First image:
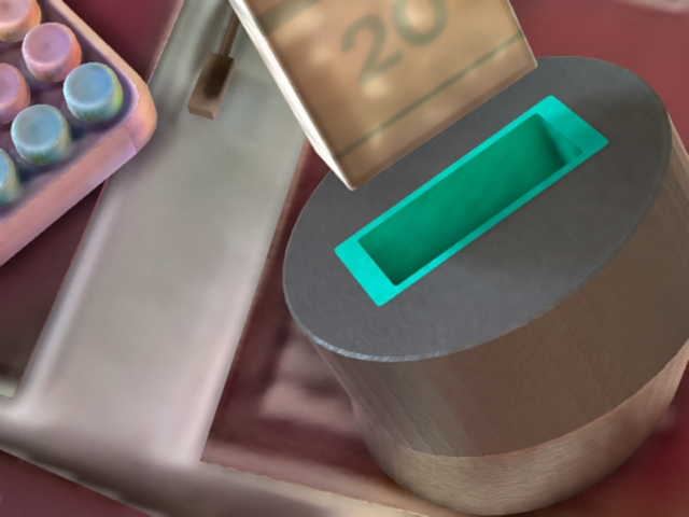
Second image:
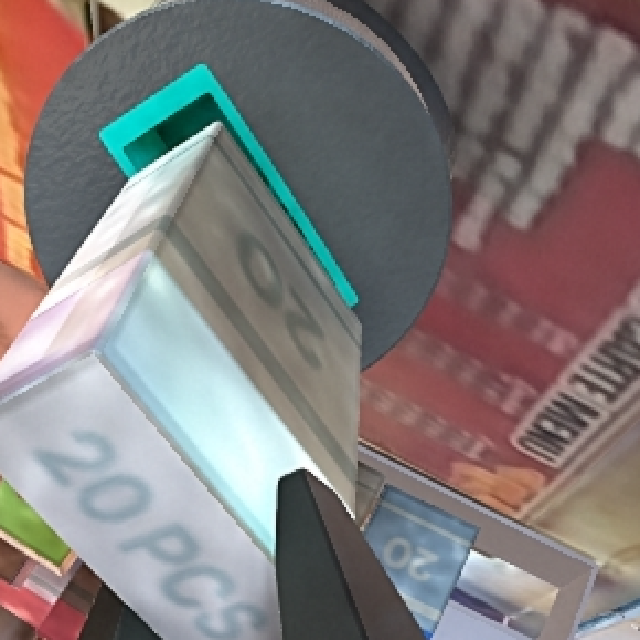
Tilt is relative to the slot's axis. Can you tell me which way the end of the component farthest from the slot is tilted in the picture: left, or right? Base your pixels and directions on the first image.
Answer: Right
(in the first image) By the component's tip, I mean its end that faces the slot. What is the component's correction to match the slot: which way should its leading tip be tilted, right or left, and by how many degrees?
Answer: Right, 3 degrees
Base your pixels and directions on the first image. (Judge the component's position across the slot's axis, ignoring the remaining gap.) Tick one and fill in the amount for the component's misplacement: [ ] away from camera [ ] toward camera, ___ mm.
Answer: Away from camera, 7 mm
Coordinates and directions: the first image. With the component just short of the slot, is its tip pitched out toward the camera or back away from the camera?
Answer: Back away from the camera
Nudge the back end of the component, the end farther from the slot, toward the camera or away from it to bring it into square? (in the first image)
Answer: Away from it
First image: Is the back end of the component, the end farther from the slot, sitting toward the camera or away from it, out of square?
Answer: Toward the camera
